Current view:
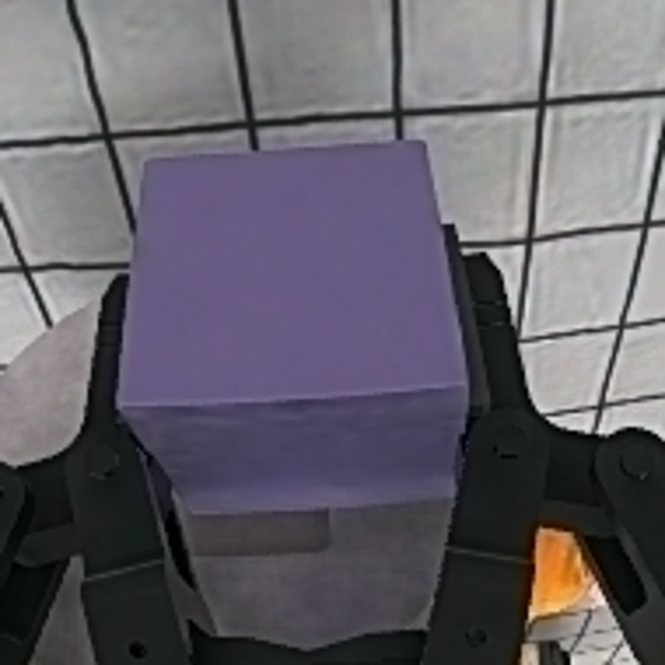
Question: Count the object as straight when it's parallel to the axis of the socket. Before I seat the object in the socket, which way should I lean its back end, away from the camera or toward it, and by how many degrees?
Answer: Away from the camera, by 10 degrees.
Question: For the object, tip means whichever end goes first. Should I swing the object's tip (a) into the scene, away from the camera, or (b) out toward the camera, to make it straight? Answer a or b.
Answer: b
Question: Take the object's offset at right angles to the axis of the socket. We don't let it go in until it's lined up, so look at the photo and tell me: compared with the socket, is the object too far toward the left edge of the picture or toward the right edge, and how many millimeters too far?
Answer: Toward the right edge, 26.1 mm
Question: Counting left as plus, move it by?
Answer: 26.1 mm
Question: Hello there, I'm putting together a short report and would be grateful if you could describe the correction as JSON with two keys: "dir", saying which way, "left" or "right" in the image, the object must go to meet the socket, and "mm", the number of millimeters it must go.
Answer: {"dir": "left", "mm": 26.1}
